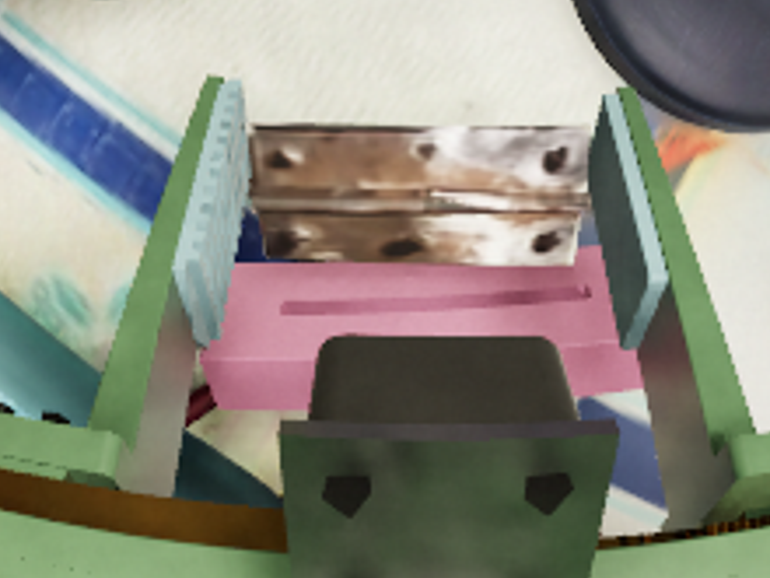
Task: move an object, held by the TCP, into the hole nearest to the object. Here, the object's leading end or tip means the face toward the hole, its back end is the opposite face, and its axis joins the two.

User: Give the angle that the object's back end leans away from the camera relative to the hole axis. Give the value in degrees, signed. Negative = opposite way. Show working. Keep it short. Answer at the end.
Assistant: If it were straight, the object would be seen about 45° from end-on
It's seen about 44° from end-on
Its back end leans 45 - 44 = 1° nearer to the camera, so its leading end points further from the camera
Answer: -1

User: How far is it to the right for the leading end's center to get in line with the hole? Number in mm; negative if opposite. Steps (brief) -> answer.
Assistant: Leading end at [420, 263], hole at [435, 303]
Gap along the axis ≈ 14.8 mm
Pushed straight in, it lands at [424, 306]
Its miss has a component of 10.8 px to the left
Scale that way ≈ 4.19 px/mm
Offset = 10.8 / 4.19 = 2.6 mm
Answer: 2.6

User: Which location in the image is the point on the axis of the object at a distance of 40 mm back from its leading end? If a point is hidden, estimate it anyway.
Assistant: [429, 124]

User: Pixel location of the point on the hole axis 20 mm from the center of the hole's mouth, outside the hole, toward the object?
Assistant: [430, 244]

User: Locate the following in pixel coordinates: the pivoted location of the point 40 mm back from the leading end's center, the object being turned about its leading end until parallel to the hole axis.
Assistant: [408, 121]

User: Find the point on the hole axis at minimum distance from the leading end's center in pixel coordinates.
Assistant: [431, 260]

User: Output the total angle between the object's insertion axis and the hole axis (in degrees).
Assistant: 6 degrees
